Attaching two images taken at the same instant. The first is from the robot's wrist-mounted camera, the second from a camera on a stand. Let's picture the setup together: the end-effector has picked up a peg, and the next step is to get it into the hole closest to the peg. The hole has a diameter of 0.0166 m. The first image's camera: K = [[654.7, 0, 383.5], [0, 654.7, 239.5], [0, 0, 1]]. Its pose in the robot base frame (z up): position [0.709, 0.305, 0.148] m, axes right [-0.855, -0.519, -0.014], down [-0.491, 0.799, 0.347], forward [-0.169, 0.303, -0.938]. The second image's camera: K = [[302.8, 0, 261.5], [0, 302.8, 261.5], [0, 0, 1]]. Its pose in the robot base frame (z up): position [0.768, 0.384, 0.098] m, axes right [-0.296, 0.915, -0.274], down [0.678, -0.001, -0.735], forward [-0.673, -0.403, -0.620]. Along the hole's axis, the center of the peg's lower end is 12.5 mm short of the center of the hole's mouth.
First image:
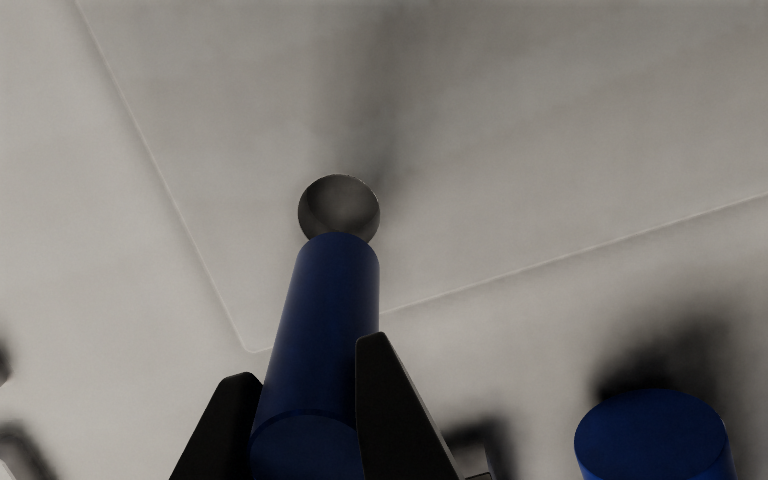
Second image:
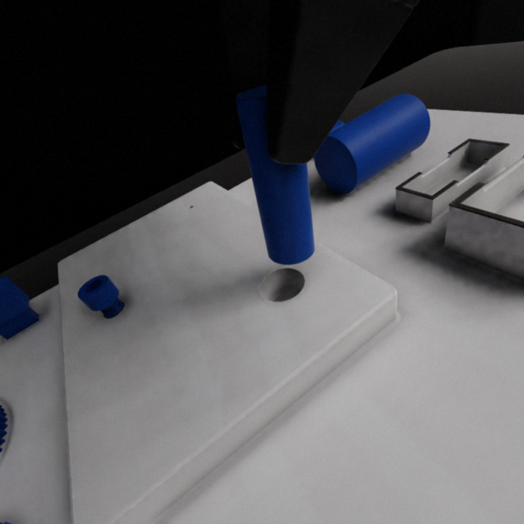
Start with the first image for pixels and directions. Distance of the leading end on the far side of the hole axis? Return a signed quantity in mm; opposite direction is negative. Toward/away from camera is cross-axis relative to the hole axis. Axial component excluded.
6.5

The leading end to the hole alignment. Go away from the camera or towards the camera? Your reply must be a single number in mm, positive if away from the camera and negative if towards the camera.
-6.5

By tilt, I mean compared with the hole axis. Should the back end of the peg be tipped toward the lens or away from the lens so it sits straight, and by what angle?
Toward the lens, 6°
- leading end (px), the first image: [337, 268]
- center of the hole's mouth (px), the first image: [339, 214]
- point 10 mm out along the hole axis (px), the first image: [335, 230]
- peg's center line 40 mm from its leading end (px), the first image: [318, 410]
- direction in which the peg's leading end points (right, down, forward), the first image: [0.00, -0.44, 0.90]
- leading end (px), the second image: [291, 250]
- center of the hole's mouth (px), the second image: [281, 283]
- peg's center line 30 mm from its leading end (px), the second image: [278, 166]
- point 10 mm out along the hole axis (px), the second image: [274, 264]
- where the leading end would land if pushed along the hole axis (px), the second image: [298, 276]
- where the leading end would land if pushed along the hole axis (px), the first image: [342, 245]

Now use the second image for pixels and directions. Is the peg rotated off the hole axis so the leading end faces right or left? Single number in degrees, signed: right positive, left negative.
-6

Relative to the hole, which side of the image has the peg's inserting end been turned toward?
Left
